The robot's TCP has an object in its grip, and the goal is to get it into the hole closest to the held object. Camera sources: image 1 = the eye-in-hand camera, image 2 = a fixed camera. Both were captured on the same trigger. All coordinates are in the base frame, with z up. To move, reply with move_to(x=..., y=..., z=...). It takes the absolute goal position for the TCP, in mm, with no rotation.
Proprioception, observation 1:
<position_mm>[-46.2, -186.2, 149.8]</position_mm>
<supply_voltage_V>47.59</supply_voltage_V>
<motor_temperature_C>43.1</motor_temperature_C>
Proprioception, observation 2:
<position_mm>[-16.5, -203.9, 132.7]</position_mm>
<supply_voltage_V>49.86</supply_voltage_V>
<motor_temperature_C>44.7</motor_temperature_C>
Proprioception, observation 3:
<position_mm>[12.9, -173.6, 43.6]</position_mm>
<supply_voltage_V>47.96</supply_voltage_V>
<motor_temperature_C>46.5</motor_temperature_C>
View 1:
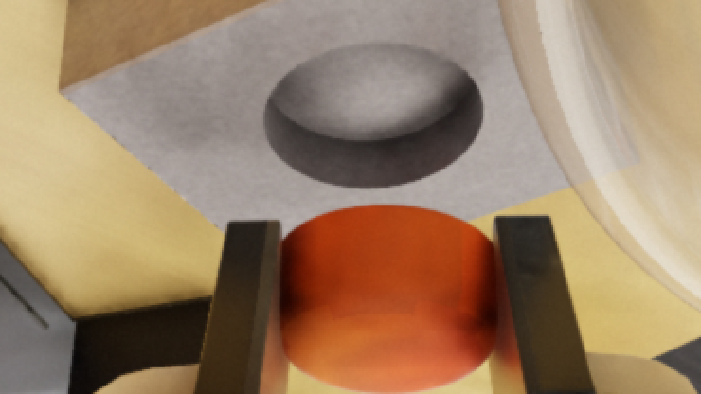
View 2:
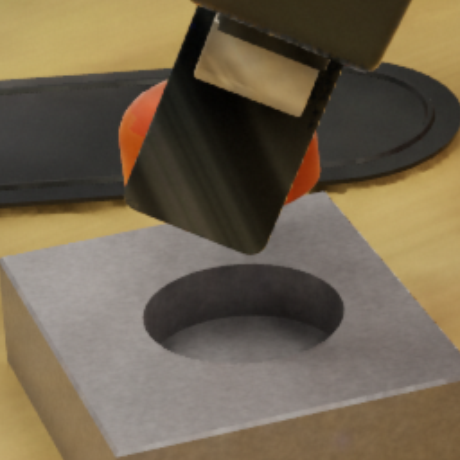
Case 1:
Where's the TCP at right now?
[12.9, -173.6, 43.6]

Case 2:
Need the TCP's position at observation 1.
[-46.2, -186.2, 149.8]
